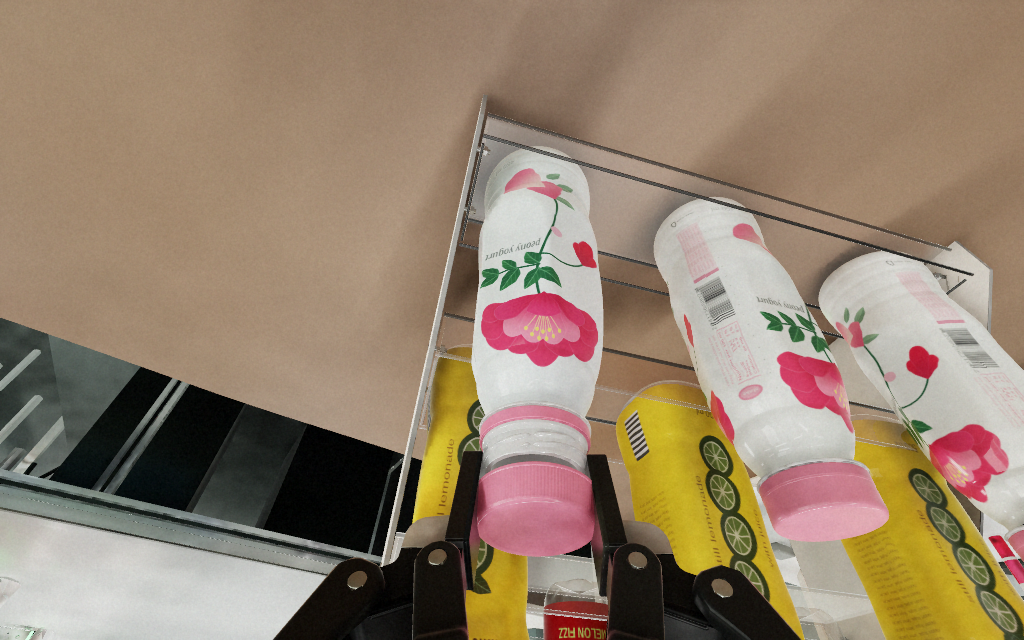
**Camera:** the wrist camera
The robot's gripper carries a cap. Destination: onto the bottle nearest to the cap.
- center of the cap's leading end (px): (535, 495)
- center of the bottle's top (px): (534, 475)
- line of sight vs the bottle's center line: 65 degrees
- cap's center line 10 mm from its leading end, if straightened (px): (535, 526)
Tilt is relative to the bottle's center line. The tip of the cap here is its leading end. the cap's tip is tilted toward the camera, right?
no
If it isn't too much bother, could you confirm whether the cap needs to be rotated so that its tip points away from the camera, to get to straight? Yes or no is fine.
No
